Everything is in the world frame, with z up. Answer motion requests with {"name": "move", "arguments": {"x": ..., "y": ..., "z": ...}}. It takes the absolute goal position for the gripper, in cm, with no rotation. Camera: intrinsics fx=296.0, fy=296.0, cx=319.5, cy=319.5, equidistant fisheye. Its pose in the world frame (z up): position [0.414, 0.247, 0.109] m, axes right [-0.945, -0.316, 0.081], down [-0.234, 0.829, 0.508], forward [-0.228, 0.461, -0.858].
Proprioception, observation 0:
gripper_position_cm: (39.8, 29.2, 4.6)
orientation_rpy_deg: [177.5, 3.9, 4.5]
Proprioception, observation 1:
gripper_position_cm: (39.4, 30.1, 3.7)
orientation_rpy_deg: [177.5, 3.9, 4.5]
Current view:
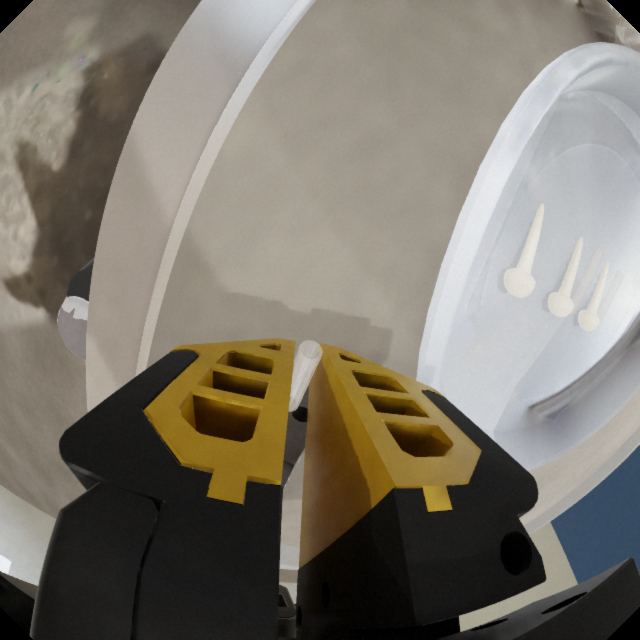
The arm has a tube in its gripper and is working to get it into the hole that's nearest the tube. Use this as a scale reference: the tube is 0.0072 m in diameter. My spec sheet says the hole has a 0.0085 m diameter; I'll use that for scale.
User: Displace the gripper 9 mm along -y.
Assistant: {"name": "move", "arguments": {"x": 39.4, "y": 29.2, "z": 3.7}}
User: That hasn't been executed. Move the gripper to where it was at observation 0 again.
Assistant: {"name": "move", "arguments": {"x": 39.8, "y": 29.2, "z": 4.6}}
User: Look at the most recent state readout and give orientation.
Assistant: [177.5, 3.9, 4.5]
